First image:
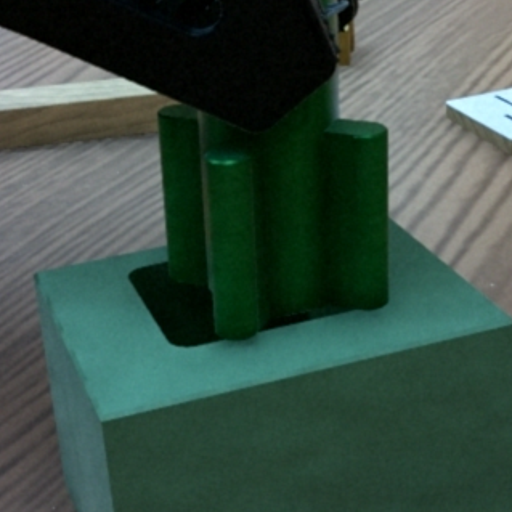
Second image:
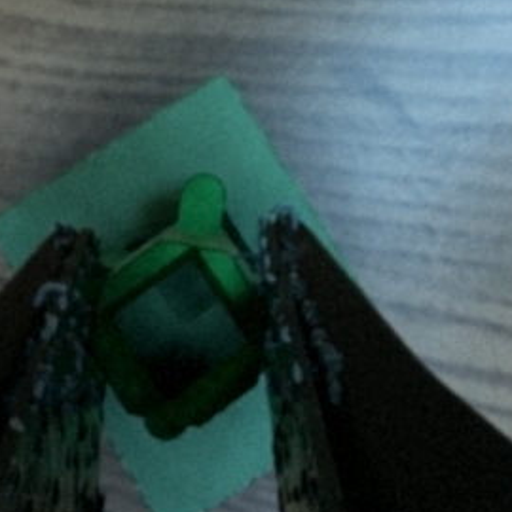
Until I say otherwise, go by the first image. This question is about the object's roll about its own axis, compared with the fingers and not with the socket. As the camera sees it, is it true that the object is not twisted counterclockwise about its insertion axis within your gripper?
No
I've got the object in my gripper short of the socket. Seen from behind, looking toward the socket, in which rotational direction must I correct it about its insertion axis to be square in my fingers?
Clockwise
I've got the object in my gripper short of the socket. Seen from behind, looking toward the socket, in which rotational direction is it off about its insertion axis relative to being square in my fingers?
Counter-clockwise
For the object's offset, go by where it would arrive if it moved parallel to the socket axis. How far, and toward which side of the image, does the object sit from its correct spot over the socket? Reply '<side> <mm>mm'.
right 5mm
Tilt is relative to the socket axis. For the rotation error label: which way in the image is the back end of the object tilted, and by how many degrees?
Right, 2°
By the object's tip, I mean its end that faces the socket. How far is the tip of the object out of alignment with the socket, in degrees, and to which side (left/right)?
2 degrees, left
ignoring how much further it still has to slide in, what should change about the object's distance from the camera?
make it farther
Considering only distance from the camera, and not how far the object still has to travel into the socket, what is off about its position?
It is too close to the camera
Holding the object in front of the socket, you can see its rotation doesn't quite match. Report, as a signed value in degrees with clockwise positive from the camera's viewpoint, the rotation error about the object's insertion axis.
-3 degrees
